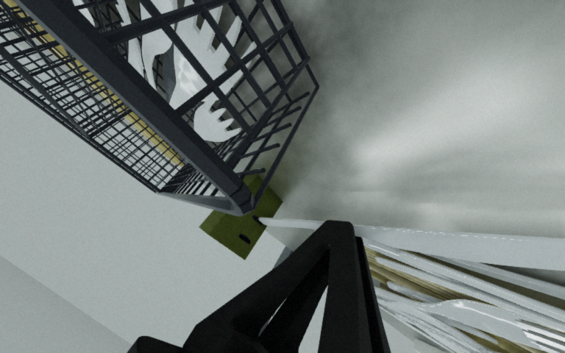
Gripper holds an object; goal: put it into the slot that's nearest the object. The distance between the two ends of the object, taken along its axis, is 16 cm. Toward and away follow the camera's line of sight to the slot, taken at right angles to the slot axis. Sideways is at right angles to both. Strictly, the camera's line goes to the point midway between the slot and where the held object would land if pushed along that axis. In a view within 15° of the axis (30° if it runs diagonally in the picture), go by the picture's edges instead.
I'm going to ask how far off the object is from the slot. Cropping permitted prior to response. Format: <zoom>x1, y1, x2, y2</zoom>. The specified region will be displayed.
<zoom>220, 150, 320, 250</zoom>
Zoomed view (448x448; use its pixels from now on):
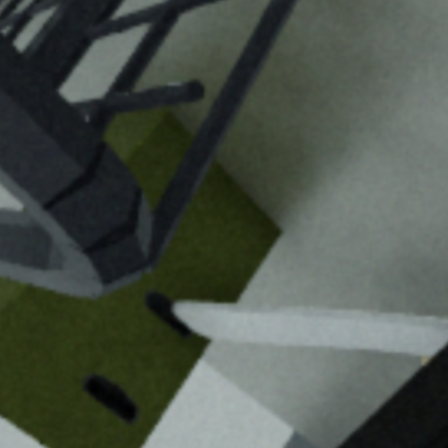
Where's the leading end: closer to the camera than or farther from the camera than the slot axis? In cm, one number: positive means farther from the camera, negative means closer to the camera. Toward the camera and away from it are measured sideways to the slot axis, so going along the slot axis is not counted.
0.0
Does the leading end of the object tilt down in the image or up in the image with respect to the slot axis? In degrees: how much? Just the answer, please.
6 degrees down
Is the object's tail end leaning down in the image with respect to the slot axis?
no
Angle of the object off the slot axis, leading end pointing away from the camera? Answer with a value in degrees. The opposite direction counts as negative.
-3
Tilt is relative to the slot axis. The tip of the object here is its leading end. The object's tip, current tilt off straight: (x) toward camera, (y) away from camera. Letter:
x
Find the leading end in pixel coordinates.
(185, 318)
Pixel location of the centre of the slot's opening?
(171, 313)
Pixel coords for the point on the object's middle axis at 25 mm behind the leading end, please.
(272, 329)
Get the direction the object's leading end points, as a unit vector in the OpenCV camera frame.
[-0.68, 0.12, 0.72]
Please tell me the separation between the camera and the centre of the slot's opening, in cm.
15.7 cm
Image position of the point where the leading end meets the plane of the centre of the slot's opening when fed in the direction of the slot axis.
(169, 313)
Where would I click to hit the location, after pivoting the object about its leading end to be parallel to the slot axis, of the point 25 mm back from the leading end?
(263, 342)
